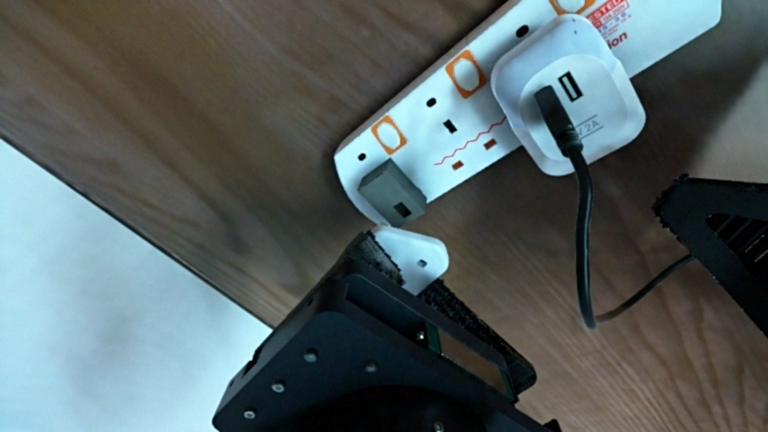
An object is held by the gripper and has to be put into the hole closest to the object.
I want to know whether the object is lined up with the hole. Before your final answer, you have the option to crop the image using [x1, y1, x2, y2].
[330, 170, 430, 270]
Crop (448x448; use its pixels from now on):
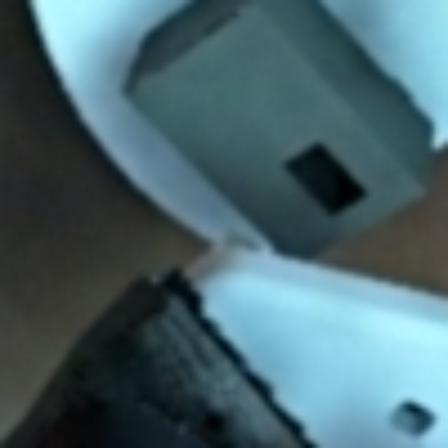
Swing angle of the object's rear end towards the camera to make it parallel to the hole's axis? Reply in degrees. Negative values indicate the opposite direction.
-1
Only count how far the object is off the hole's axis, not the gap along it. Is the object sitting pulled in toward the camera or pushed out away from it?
Pushed out away from the camera, 4.9 mm.
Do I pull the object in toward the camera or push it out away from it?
Pull it in toward the camera, 4.9 mm.
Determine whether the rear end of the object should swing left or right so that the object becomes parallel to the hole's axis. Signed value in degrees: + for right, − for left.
-1
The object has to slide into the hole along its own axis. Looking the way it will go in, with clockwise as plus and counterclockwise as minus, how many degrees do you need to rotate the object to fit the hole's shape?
+15°
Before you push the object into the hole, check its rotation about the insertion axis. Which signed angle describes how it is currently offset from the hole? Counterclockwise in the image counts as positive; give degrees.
+15°
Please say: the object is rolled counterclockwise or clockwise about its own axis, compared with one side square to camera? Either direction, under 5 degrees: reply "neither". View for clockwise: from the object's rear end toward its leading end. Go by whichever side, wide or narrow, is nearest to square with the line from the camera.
clockwise
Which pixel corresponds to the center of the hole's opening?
(325,179)
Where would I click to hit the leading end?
(247,246)
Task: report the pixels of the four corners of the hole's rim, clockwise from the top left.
(281,164), (319,140), (370,194), (331,217)
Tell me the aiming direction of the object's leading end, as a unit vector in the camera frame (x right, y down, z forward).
[0.15, -0.57, 0.81]
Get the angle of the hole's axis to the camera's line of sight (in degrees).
36 degrees
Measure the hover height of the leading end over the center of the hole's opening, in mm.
11.9 mm
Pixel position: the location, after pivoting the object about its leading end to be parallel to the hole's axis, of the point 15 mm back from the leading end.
(228,319)
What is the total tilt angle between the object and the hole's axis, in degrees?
1 degree
